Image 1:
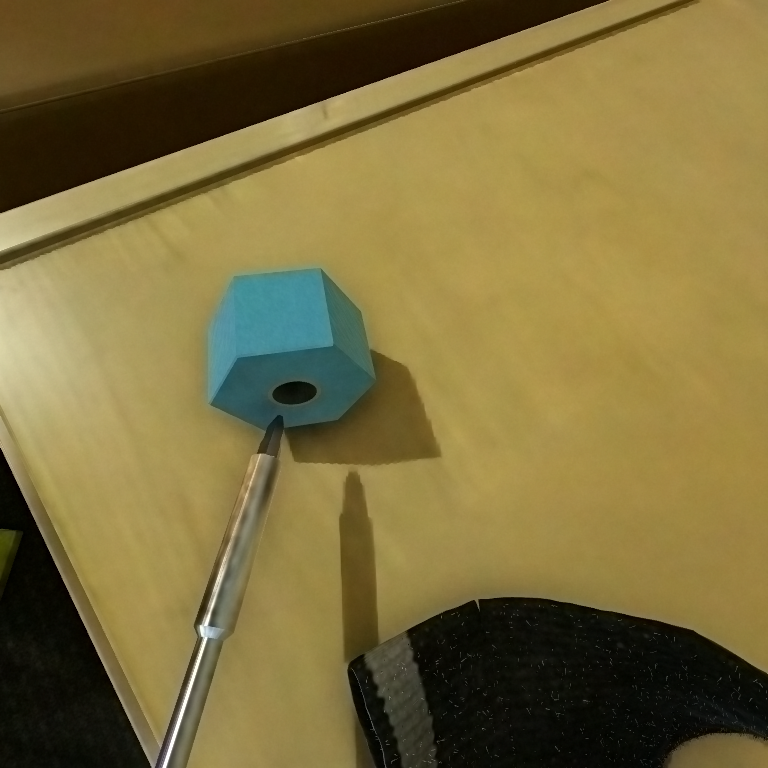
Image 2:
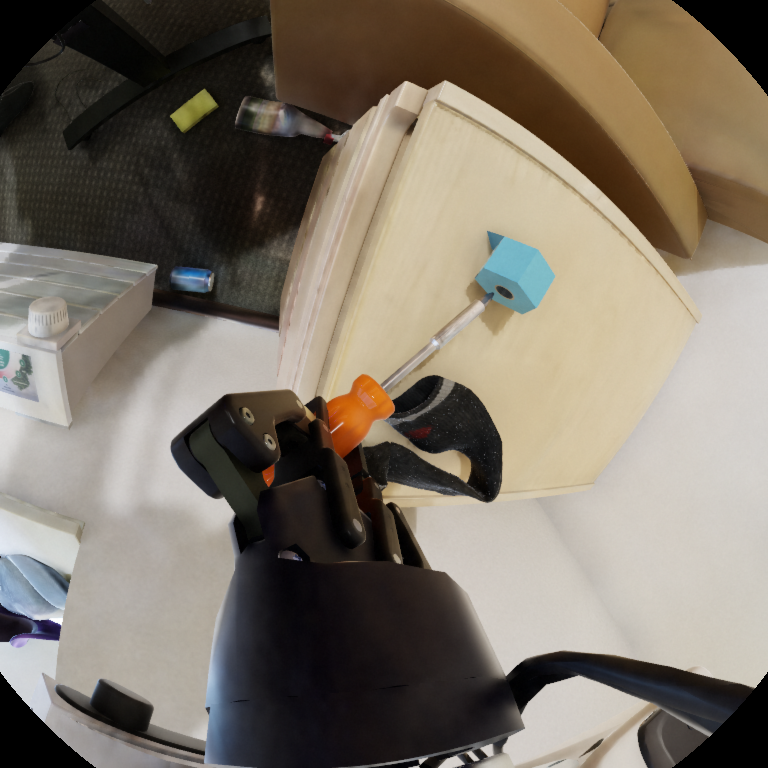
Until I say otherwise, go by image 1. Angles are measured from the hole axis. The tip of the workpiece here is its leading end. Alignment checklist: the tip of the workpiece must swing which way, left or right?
left

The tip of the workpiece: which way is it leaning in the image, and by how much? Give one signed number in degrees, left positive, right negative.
-19°

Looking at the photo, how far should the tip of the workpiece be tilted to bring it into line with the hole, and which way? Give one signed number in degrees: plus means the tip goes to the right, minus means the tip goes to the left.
-19°

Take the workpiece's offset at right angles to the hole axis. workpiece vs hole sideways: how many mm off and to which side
5.1 mm, left

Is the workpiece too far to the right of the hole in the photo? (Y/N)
N

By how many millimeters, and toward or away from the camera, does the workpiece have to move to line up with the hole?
3.6 mm toward the camera.

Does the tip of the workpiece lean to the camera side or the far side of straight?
It leans to the far side, by 3°.

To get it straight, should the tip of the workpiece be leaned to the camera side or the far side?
Lean it 3° to the camera side.

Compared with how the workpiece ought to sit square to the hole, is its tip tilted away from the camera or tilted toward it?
Away from the camera
